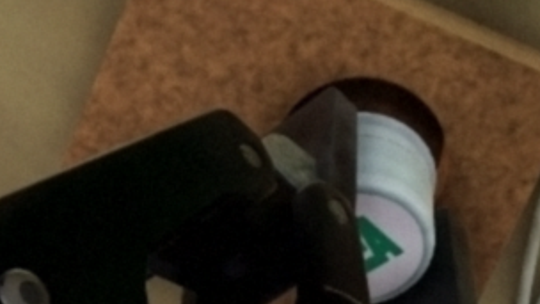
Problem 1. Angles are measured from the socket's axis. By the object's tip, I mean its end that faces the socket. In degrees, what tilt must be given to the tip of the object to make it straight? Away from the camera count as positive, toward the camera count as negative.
+13°
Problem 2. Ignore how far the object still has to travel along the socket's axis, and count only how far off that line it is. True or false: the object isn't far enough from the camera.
False
